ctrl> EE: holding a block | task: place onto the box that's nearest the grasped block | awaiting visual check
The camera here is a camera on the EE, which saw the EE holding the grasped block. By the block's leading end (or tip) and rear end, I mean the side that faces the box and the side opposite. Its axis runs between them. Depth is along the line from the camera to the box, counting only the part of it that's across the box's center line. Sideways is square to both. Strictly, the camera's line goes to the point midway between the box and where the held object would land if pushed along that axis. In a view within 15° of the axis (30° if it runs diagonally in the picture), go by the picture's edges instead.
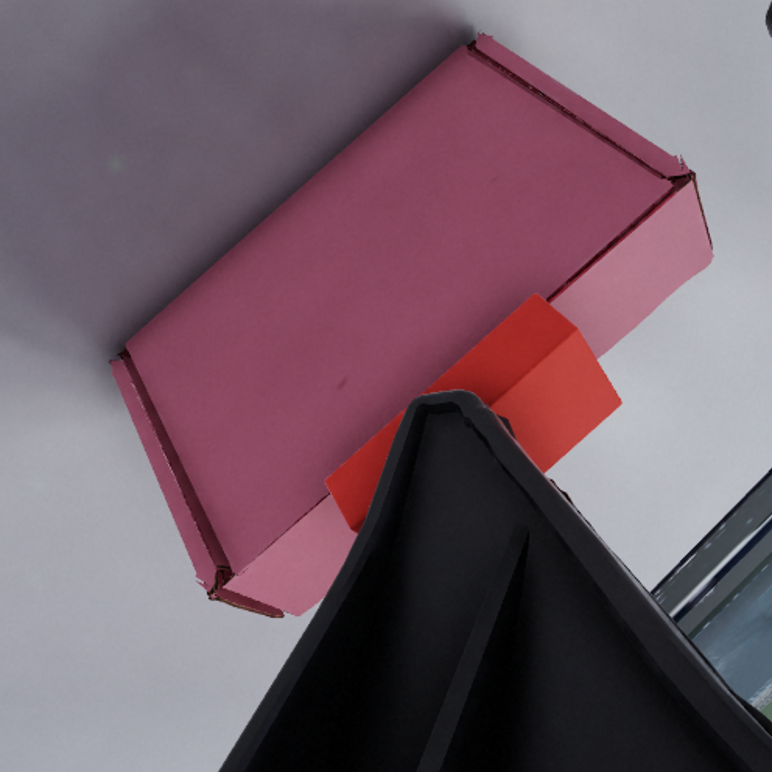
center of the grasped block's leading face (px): (462, 420)
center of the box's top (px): (483, 410)
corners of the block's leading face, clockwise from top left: (321, 480), (535, 290), (584, 368), (399, 533)
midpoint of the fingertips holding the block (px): (540, 436)
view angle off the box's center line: 50.2°
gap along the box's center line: 8.7 mm
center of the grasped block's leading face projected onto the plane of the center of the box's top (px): (441, 393)
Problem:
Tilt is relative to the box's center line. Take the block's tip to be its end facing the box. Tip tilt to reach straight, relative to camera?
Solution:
3.3° toward the camera.
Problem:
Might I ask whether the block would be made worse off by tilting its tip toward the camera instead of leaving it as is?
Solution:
No
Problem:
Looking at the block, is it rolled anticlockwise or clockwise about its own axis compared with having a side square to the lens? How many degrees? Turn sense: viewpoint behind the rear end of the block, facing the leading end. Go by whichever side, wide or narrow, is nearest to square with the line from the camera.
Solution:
anticlockwise, 3.2°
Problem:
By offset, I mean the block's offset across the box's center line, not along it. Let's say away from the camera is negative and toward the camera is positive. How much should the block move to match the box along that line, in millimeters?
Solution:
-12.4 mm
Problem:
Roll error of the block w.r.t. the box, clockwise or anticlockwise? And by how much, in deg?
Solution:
clockwise, 0.1°
